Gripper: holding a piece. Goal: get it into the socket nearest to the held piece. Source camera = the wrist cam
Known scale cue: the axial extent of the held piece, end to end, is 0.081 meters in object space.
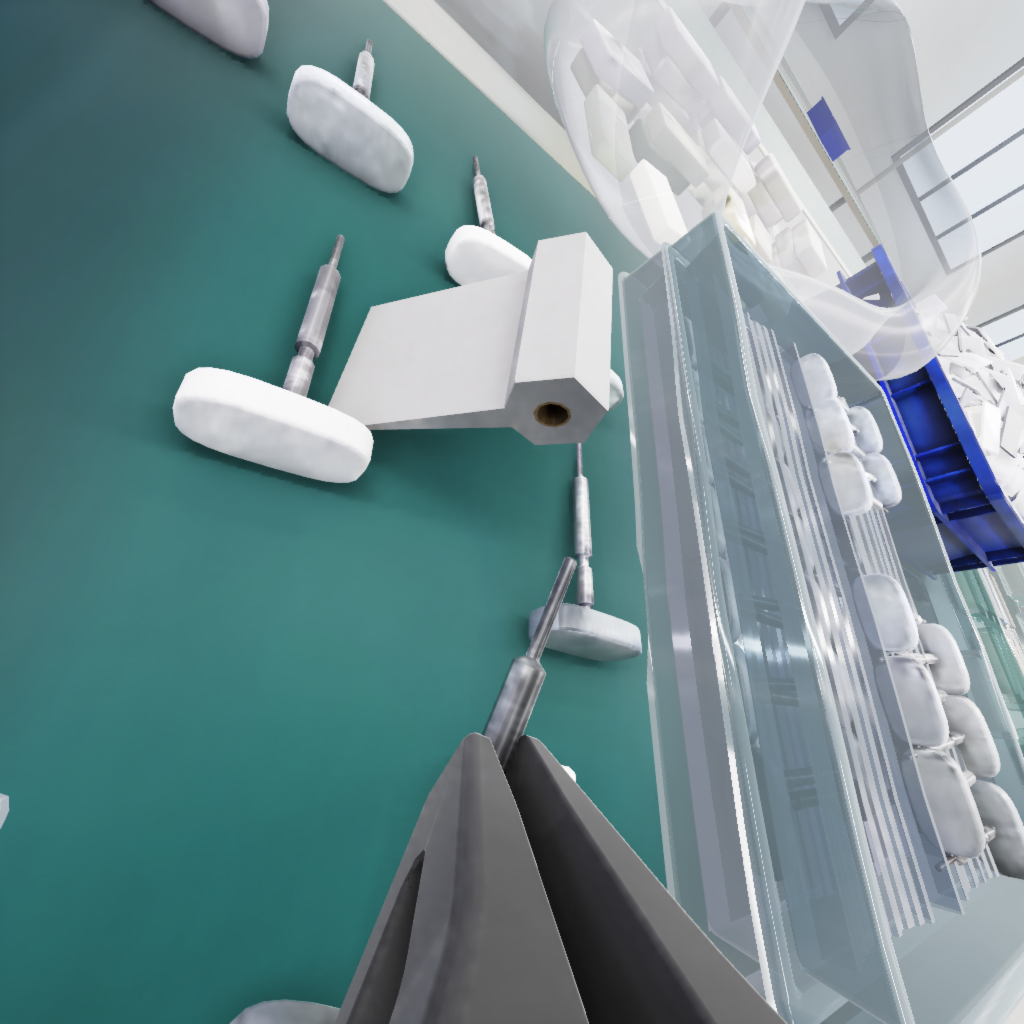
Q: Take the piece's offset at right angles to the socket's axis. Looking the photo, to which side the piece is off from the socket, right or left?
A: Right
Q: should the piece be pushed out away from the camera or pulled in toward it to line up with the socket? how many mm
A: pushed out away from the camera, 2 mm
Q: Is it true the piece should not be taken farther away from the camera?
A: No
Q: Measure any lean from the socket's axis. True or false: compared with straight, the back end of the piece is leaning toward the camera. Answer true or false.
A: false
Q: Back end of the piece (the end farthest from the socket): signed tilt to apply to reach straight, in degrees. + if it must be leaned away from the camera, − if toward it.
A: -8.8°
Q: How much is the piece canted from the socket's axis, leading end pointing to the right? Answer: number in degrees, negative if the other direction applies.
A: 16.7
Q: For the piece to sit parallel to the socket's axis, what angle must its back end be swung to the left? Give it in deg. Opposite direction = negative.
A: -16.7
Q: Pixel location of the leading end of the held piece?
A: (571, 558)
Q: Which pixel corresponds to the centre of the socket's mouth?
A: (552, 414)
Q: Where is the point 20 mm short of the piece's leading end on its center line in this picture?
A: (527, 671)
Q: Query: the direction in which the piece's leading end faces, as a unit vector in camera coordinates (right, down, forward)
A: [0.40, -0.87, 0.28]
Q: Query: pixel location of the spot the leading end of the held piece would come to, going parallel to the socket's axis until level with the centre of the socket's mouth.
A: (581, 411)
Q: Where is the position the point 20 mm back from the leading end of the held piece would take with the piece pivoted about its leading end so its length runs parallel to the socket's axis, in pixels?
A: (563, 681)
